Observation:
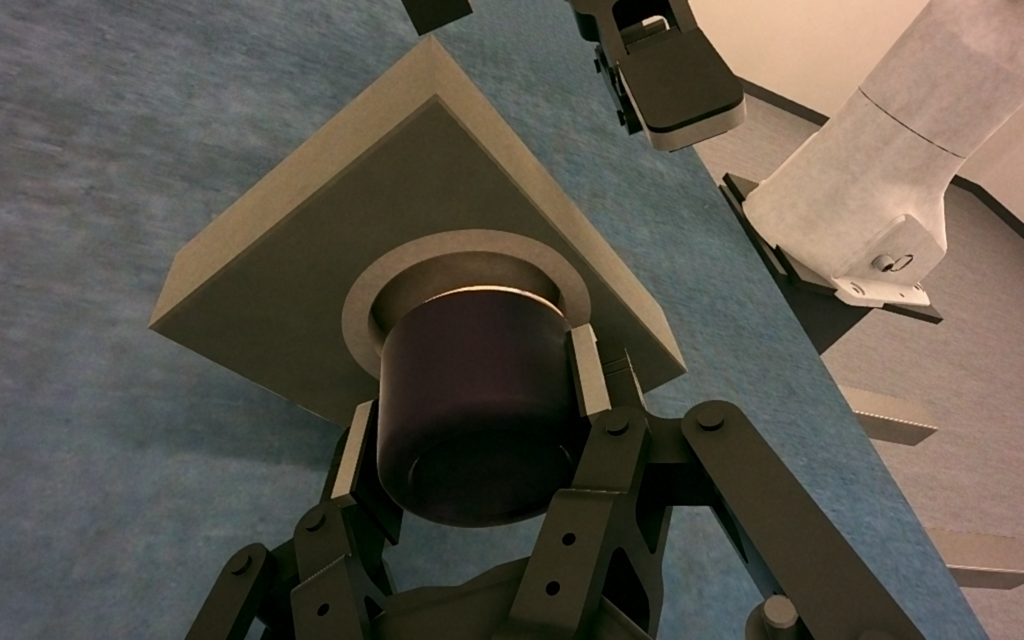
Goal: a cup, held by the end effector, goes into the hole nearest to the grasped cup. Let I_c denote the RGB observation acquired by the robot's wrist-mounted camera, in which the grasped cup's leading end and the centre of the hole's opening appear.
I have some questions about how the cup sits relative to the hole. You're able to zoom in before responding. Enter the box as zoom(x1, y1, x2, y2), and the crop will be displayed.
zoom(250, 190, 630, 570)
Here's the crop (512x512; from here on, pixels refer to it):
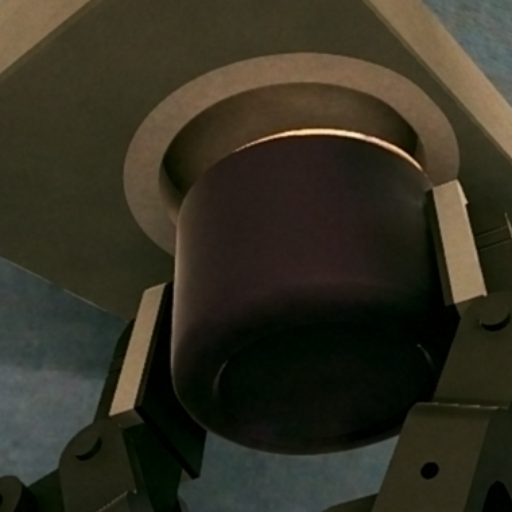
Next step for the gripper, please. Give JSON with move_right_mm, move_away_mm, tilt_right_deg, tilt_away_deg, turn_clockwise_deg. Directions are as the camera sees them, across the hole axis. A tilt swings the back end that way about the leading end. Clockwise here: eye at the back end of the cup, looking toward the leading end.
{"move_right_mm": -2.8, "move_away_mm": -4.2, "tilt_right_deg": 2, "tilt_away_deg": 4, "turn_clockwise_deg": 0}
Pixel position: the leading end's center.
(312, 224)
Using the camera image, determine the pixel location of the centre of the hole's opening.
(295, 184)
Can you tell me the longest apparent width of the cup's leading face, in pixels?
256 px
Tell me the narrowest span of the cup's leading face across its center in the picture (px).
179 px
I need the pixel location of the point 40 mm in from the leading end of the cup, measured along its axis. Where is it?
(325, 377)
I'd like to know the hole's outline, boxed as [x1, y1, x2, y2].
[158, 82, 427, 265]
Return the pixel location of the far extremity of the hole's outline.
(305, 265)
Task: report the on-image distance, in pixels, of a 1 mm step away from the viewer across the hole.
3.0
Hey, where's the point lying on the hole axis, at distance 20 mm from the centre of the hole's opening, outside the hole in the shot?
(303, 252)
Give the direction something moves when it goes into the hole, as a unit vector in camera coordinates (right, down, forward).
[-0.13, -0.72, 0.69]
